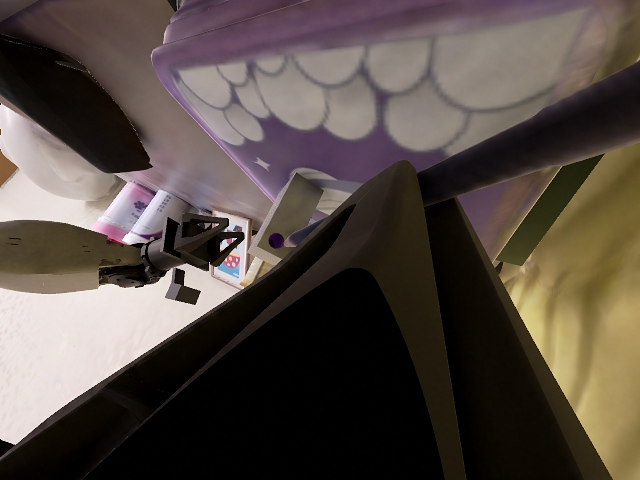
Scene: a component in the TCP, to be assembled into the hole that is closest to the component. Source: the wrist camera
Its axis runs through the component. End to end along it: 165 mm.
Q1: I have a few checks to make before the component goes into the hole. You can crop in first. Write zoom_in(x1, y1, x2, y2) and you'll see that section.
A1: zoom_in(220, 190, 320, 290)
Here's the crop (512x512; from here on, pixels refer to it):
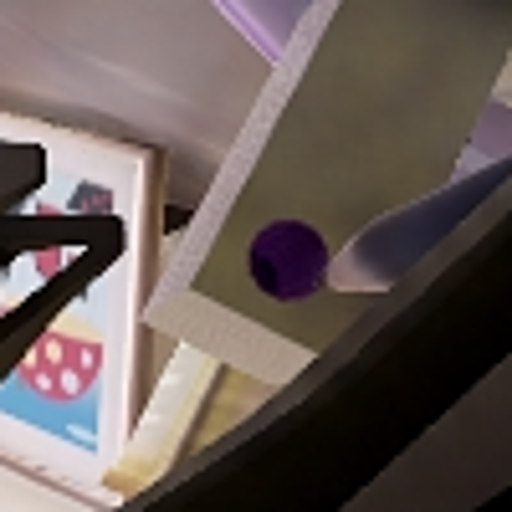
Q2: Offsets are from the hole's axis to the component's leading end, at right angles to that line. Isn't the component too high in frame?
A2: No
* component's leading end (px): (318, 283)
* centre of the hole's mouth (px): (289, 260)
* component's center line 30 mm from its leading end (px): (422, 241)
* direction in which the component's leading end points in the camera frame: [-0.44, 0.14, 0.88]
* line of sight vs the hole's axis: 15 degrees
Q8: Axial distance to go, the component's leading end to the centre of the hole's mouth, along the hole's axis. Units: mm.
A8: Can't tell exactly from nearly end-on: about 0 to 7 mm. A look from the side would settle it.
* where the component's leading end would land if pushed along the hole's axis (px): (313, 285)
